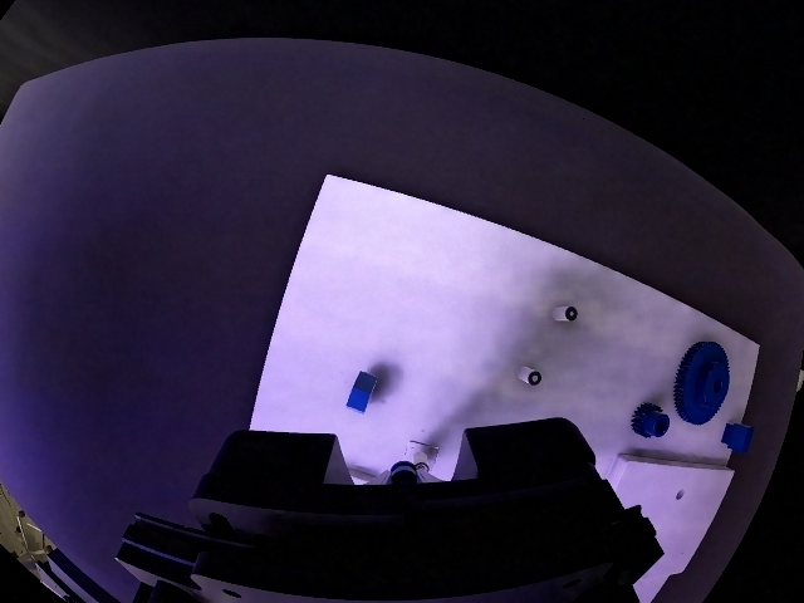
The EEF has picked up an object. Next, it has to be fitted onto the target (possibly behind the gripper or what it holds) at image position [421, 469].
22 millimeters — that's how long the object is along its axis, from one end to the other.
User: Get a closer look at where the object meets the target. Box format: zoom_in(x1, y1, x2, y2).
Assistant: zoom_in(320, 420, 450, 550)
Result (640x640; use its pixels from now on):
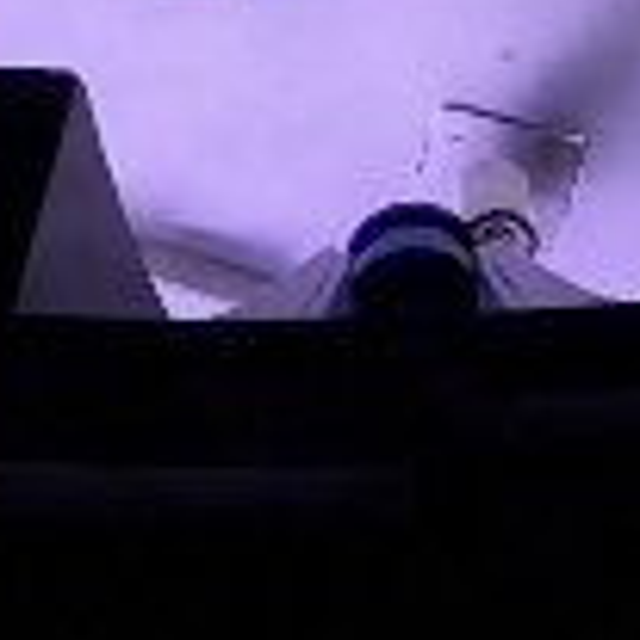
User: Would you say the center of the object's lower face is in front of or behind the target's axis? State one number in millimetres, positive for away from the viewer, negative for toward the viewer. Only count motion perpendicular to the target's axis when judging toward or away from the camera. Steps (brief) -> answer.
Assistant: Leading end at (414, 265), target at (499, 245)
Gap along the axis ≈ 7.0 mm
Pushed straight on, it lands at (414, 236)
Its miss has a component of 13.7 px toward the viewer
Scale that way ≈ 8.1 px/mm
Offset = 13.7 / 8.1 = 1.7 mm
=> -1.7
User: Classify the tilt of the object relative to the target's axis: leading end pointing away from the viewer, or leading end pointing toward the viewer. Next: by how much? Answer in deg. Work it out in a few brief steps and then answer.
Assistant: If it were straight, the object would be seen about 27° from end-on
It's seen about 19° from end-on
Its tail end leans 27 - 19 = 8° toward the viewer, so its leading end points away from the viewer
=> 8 degrees away
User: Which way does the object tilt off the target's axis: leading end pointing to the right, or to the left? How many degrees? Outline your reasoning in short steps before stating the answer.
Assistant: Leading end at (414, 265)
10 mm back along its center line: (416, 297)
If it were straight, that would be at (414, 309)
The difference has a component of 3.0 px to the right
At about 10.42 px/mm, that's 3.0 / 10.42 = 0.3 mm
Its tail end leans asin(0.3 / 10) = 2° that way, so its leading end points to the left
=> 2 degrees left
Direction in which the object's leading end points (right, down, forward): [-0.02, 0.18, 0.98]
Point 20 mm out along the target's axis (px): (508, 332)
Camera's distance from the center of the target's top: 18.4 cm
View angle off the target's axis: 26 degrees
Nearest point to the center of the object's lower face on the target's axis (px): (502, 274)
